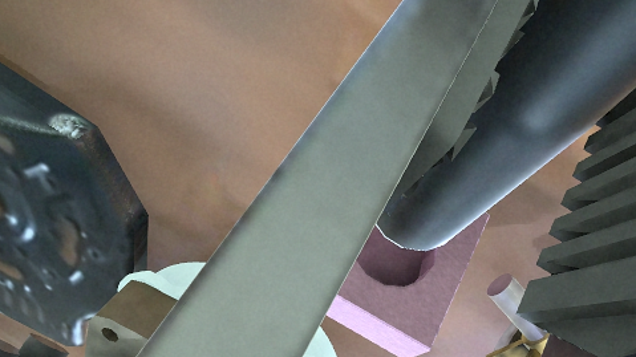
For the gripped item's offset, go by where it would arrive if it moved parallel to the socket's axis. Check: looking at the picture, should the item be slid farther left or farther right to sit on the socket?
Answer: Farther right
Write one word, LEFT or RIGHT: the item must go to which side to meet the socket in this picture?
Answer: RIGHT
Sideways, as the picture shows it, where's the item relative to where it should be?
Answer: Too far left
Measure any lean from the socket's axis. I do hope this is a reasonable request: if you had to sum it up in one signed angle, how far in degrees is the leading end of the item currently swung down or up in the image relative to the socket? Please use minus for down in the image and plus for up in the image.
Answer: -7°
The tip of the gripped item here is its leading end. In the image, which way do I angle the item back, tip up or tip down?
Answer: Tip up
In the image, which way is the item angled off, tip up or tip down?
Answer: Tip down
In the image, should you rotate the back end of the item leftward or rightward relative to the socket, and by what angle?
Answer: Leftward, 7°
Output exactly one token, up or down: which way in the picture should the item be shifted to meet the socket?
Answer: up
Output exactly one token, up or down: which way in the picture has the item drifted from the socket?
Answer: down
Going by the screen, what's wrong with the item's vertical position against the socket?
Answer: It's low
